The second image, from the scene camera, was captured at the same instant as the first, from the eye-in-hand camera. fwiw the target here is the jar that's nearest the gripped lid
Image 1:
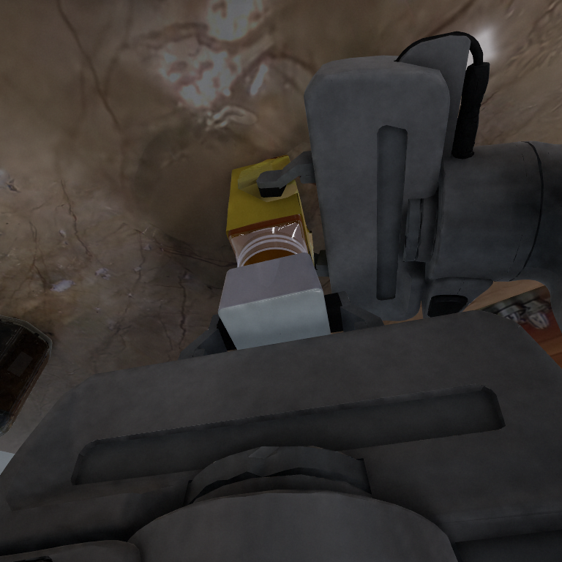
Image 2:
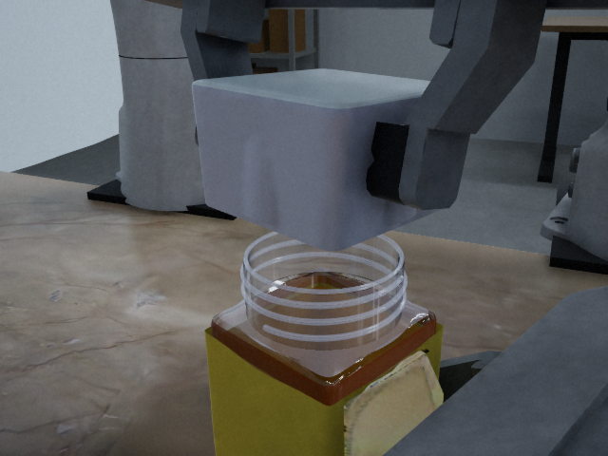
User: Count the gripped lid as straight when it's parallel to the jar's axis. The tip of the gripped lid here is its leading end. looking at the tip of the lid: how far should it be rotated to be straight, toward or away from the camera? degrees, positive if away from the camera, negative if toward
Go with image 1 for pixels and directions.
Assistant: -3°
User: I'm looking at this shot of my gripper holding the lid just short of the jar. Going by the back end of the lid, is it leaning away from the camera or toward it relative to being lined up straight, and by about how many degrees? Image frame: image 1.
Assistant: Toward the camera, 3°
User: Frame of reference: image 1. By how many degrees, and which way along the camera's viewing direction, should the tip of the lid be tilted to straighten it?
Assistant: 3° toward the camera
